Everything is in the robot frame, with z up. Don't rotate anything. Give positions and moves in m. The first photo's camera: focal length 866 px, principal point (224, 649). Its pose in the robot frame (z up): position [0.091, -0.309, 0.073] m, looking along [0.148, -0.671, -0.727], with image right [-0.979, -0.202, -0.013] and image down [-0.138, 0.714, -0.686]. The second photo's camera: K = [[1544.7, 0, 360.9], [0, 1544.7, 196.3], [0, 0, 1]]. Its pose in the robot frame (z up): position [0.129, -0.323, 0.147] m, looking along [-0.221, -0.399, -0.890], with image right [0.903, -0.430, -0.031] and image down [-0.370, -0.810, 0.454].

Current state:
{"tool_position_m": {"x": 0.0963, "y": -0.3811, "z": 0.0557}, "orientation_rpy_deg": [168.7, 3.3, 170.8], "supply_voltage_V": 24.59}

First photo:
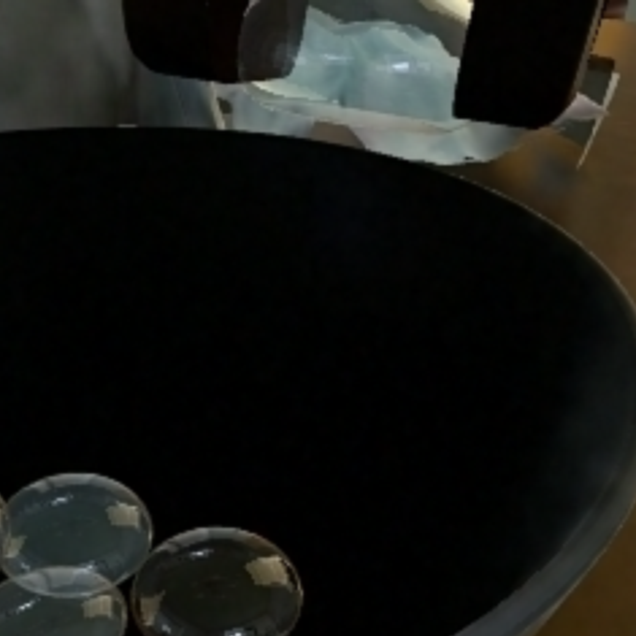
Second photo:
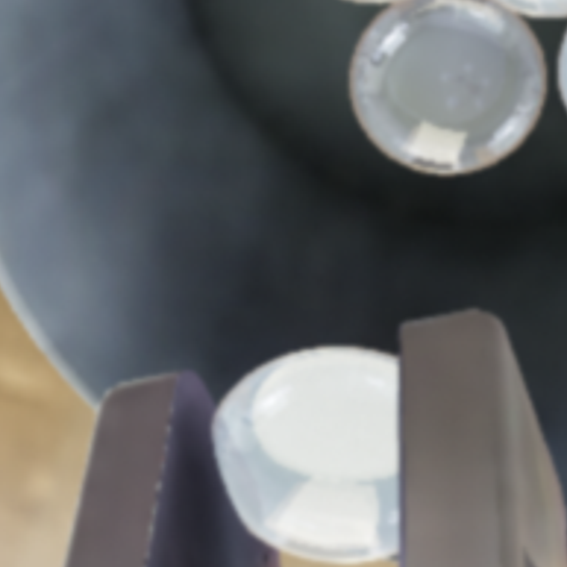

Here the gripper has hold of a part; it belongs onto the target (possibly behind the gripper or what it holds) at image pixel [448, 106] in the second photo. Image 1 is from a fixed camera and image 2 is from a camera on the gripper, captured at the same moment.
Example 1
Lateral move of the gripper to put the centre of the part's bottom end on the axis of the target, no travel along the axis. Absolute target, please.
{"x": 0.1070, "y": -0.3781, "z": 0.0557}
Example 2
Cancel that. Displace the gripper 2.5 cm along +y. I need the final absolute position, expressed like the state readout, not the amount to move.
{"x": 0.0963, "y": -0.3561, "z": 0.0557}
